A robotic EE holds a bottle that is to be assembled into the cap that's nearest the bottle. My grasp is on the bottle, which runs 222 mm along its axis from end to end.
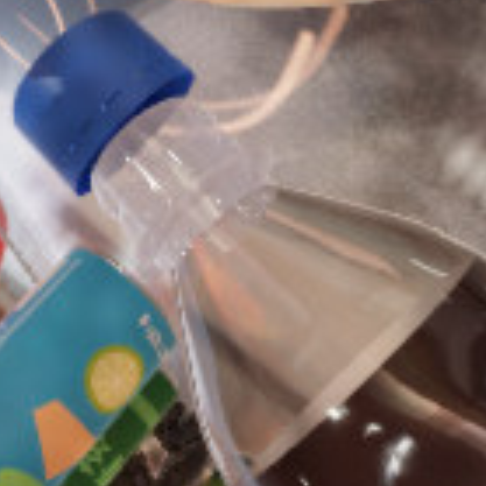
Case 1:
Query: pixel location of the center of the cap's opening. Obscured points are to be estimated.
(120, 119)

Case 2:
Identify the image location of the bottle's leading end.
(144, 147)

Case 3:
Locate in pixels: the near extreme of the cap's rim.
(106, 104)

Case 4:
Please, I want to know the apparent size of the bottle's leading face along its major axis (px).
137 px

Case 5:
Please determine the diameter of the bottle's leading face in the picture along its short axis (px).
54 px

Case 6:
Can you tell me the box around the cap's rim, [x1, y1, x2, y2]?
[63, 59, 176, 178]

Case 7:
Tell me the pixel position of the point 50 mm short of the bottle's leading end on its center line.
(329, 346)

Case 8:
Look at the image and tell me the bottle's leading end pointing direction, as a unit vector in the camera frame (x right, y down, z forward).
[-0.70, -0.71, 0.10]

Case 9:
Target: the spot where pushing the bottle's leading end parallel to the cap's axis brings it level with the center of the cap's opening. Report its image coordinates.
(120, 123)

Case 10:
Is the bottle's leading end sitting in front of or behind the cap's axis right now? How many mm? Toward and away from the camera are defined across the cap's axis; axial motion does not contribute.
Unclear from this view: somewhere between 3 mm in front and 9 mm behind. A closer look or another angle would help.

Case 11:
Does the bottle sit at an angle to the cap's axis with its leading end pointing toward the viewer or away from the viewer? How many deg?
away, 13.5°

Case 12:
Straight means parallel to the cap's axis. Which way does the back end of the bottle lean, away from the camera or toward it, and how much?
Toward the camera, 13.5 degrees.

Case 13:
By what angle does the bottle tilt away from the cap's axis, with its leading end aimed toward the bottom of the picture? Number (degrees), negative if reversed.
-3.3

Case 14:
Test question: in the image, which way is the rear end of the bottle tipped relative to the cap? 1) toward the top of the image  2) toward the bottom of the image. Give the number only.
2

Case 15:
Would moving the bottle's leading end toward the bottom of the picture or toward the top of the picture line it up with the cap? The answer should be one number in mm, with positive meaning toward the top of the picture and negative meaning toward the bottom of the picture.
1
